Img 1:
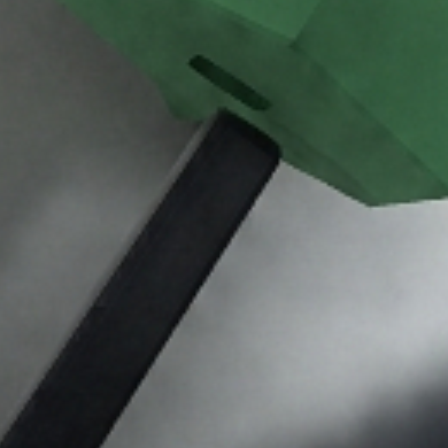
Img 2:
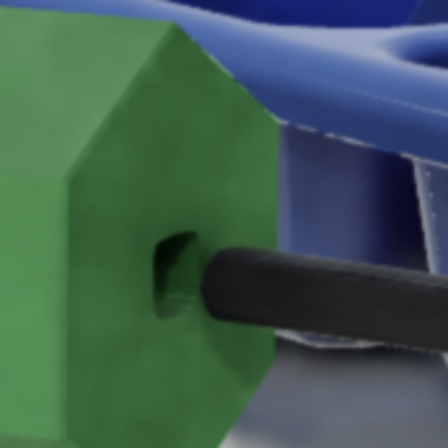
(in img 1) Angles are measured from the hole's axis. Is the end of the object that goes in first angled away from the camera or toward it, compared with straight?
toward
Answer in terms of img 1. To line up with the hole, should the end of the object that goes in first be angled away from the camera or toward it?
away
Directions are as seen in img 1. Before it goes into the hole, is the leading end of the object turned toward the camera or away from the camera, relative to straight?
toward
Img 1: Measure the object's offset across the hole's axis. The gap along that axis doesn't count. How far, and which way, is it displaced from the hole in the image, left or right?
4.6 mm right
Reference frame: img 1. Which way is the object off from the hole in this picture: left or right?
right
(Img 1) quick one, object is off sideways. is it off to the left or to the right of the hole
to the right
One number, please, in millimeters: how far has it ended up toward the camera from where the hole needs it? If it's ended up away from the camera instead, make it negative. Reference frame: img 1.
-1.7 mm
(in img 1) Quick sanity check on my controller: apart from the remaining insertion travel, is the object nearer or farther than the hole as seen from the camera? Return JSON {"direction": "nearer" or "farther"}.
{"direction": "farther"}
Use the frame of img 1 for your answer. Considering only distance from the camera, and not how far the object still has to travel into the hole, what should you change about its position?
Move it closer to the camera
